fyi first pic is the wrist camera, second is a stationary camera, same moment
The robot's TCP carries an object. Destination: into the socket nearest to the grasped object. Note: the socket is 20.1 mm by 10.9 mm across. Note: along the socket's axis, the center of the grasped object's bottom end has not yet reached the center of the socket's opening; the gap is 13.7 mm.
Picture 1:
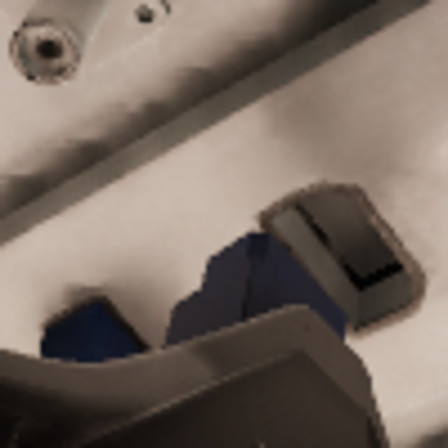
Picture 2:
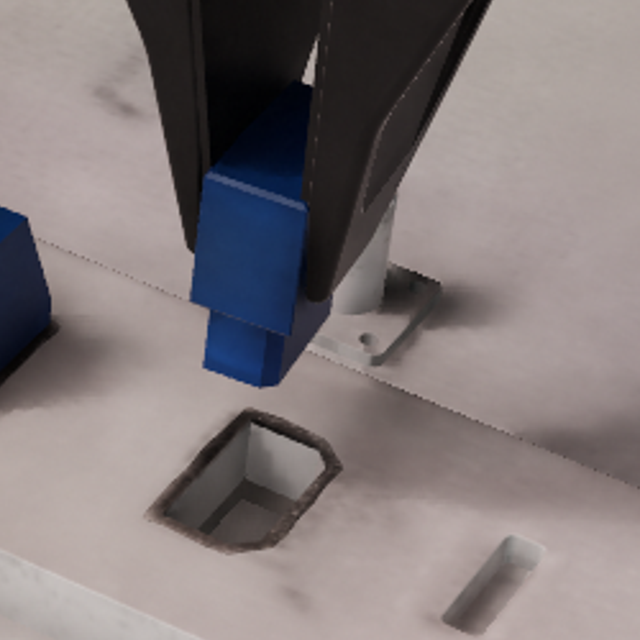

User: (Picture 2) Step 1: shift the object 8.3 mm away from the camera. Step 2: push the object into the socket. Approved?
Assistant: No. That move goes the wrong way. Twist the object 5.1° clockwise, as seen from its rear end. Move the object 8.3 mm towards the camera. Then slide it straight in.
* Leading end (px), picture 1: (281, 291)
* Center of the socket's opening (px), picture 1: (348, 259)
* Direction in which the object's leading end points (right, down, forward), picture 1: [0.11, -0.48, 0.87]
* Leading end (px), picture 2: (269, 336)
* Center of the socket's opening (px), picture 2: (250, 484)
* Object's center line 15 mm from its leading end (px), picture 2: (284, 224)
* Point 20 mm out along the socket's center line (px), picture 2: (271, 337)
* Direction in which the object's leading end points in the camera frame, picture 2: [-0.12, 0.79, 0.61]
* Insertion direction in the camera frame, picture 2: [-0.13, 0.79, 0.60]
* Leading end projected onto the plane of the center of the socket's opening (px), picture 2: (256, 435)
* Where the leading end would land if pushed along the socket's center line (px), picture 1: (292, 227)
